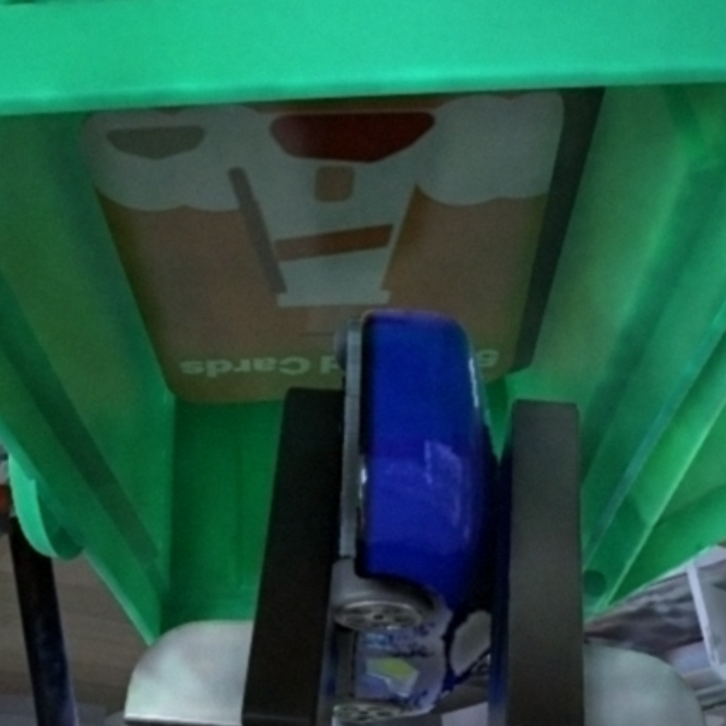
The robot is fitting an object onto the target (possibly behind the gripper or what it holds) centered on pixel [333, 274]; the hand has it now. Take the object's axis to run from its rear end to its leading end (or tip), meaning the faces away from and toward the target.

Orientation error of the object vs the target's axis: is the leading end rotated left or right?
right

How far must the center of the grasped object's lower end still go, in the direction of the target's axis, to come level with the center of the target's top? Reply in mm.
24 mm

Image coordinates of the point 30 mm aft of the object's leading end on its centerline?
x=388, y=646

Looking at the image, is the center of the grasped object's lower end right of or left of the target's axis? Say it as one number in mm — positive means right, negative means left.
6

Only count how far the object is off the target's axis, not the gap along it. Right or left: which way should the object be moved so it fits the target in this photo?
left

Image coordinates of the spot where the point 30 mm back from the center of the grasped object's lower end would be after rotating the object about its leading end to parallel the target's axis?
x=413, y=646

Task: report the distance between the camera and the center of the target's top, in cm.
14.9 cm

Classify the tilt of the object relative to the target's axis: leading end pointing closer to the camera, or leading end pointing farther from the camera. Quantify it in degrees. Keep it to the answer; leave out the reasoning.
0 degrees

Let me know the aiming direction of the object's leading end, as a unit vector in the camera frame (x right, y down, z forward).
[0.03, -0.85, 0.52]

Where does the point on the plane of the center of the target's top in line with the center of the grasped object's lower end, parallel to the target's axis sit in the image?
x=376, y=282

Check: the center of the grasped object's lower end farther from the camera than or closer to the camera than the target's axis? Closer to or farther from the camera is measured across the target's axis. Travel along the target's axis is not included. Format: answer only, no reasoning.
farther

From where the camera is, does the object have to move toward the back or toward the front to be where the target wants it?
front

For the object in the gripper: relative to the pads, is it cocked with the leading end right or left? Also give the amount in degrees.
left, 3 degrees

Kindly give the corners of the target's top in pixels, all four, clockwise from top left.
x=63, y=106, x=575, y=73, x=509, y=384, x=171, y=408

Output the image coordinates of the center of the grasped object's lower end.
x=391, y=424

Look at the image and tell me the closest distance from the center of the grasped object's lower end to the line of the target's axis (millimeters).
7 mm

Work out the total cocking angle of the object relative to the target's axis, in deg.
6 degrees
